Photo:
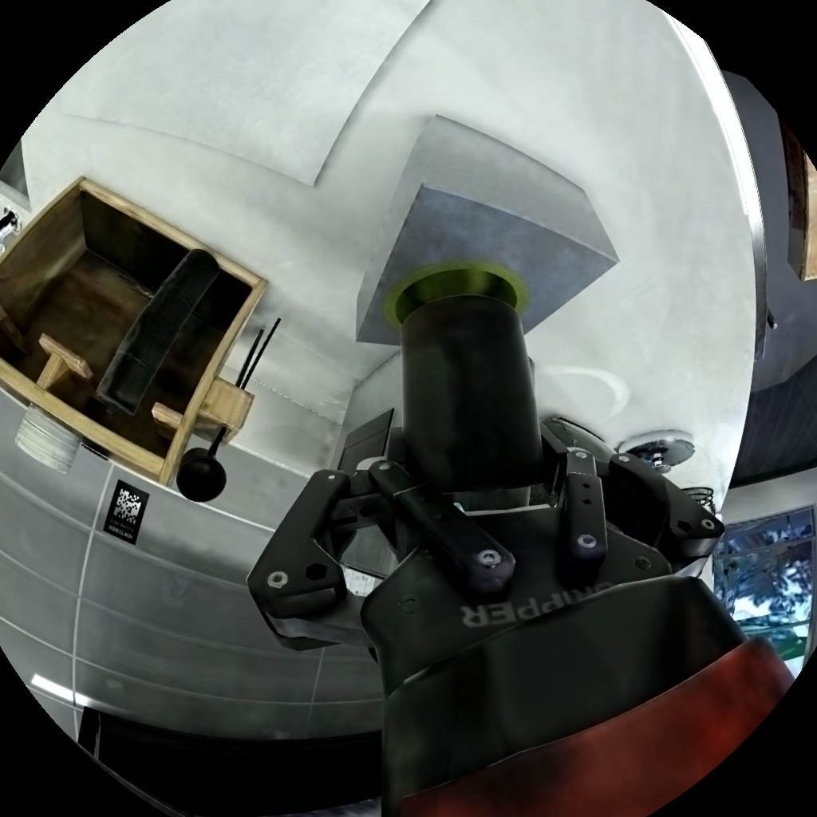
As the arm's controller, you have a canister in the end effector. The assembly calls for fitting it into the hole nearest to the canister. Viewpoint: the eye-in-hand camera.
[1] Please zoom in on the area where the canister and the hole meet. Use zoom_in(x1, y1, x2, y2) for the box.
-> zoom_in(290, 140, 690, 540)
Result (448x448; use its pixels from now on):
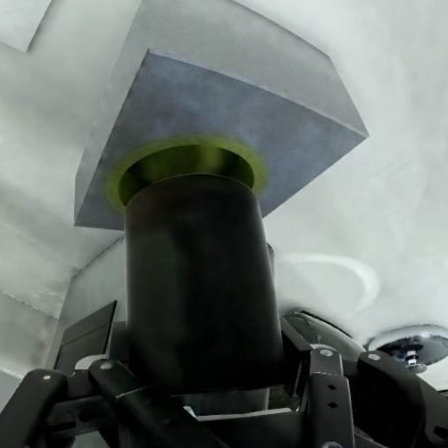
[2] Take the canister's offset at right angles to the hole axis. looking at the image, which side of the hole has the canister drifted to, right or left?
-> right
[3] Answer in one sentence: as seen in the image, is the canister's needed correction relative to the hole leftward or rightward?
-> Its needed correction is leftward.
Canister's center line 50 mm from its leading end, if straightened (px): (202,314)
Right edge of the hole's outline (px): (254,182)
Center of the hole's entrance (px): (186,189)
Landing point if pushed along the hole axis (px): (189,194)
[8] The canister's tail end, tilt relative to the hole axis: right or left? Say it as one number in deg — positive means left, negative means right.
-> 0
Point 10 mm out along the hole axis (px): (189,207)
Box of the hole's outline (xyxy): [117, 144, 254, 221]
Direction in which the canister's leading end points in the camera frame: [-0.04, -0.96, 0.29]
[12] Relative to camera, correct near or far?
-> Near
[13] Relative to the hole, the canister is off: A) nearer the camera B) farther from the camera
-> B
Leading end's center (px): (191,210)
